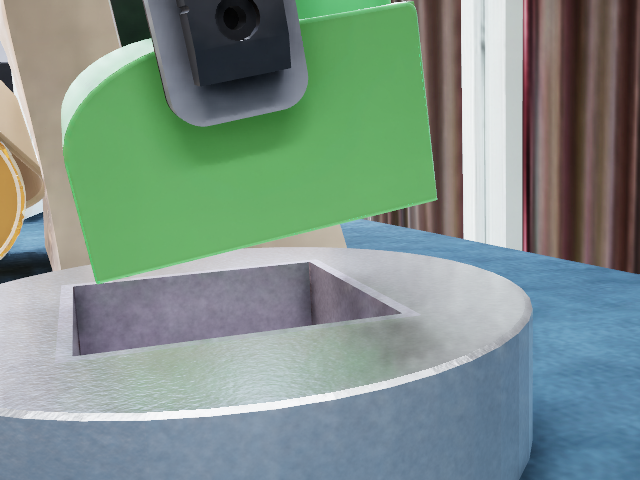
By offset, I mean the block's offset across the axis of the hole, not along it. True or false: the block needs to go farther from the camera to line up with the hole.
True
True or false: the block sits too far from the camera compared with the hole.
False
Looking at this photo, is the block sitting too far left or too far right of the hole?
It's sitting too far right.
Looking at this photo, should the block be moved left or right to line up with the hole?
It should be moved left.
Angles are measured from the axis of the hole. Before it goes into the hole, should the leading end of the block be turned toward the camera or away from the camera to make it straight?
toward
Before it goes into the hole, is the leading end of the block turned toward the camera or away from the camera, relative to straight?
away
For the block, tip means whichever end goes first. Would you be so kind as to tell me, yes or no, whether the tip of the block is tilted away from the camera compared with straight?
Yes
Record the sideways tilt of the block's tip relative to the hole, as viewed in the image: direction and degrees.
Right, 7°
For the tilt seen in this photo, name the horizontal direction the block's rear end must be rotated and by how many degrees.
Right, 7°
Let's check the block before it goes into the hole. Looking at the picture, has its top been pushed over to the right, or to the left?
Left
